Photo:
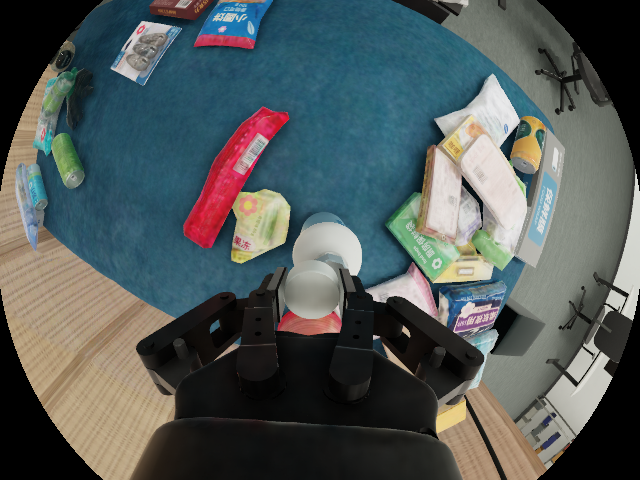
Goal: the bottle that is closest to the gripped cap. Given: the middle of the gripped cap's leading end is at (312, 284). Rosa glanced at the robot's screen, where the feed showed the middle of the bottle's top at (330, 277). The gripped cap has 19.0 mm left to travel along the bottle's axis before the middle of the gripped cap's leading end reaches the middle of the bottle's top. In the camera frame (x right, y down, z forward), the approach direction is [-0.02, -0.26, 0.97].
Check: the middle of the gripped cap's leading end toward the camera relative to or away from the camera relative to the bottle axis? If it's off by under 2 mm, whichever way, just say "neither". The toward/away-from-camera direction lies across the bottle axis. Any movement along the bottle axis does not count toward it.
toward
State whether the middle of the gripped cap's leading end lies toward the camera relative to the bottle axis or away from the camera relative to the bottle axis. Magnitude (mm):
toward, 4.3 mm
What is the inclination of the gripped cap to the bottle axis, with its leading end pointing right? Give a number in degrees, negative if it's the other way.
0
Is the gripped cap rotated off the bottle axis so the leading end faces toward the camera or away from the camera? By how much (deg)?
toward, 1°
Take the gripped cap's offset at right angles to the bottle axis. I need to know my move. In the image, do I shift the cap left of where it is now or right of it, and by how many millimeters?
Right of it, 13.8 mm
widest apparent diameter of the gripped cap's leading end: 52 px
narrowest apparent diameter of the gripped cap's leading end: 46 px
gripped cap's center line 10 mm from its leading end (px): (312, 291)
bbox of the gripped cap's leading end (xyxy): [286, 260, 338, 306]
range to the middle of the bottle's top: 17.3 cm
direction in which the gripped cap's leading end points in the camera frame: [-0.02, -0.28, 0.96]
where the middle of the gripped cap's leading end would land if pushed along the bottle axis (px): (312, 273)
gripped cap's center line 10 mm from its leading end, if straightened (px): (312, 291)
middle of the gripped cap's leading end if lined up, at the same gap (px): (332, 288)
